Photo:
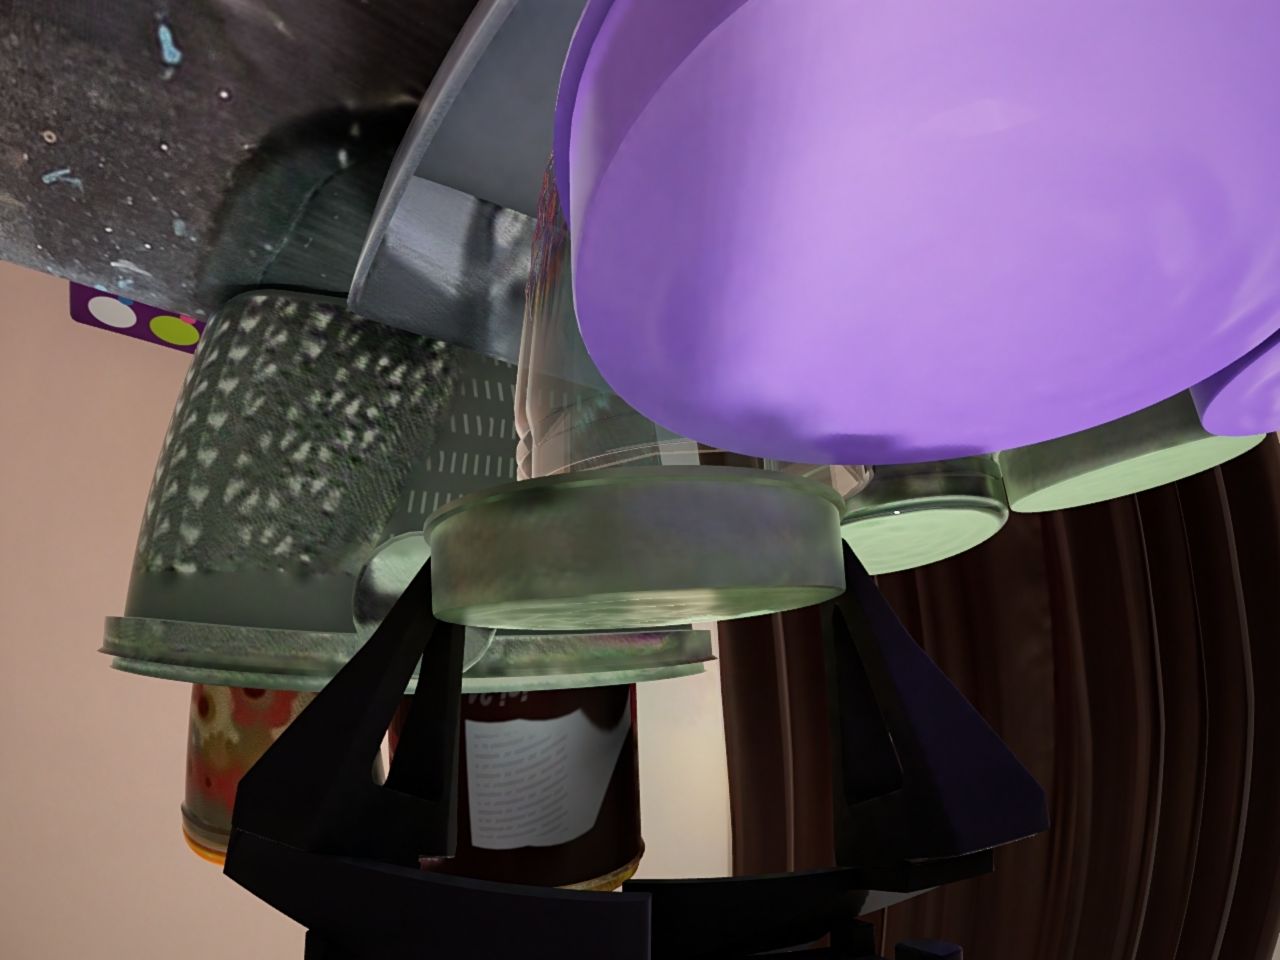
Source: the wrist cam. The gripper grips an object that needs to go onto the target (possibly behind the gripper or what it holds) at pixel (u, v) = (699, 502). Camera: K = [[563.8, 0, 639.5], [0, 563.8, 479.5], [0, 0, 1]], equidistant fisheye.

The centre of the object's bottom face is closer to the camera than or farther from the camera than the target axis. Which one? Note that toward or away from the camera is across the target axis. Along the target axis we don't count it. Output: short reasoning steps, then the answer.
Leading end at (635,535), target at (699,502)
Gap along the axis ≈ 9.3 mm
Pushed straight on, it lands at (634,497)
Its miss has a component of 8.2 px closer to the camera
Scale that way ≈ 1.0 px/mm
Offset = 8.2 / 1.0 = 8.2 mm
So: closer

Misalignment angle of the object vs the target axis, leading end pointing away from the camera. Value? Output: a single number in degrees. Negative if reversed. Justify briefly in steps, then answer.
Leading end at (635,535)
10 mm back along its center line: (637,577)
If it were straight, that would be at (636,577)
The difference has a component of 0.2 px closer to the camera
At about 0.55 px/mm, that's 0.2 / 0.55 = 0.4 mm
Its back end leans asin(0.4 / 10) = 2° that way, so its leading end points farther from the camera
So: 2
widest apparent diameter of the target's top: 351 px
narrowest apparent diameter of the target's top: 90 px
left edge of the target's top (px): (527,510)
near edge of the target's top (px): (710,441)
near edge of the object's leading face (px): (613,467)
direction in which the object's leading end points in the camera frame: [-0.06, -0.95, 0.31]
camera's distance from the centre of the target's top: 14.3 cm
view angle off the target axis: 76°
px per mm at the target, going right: 3.9
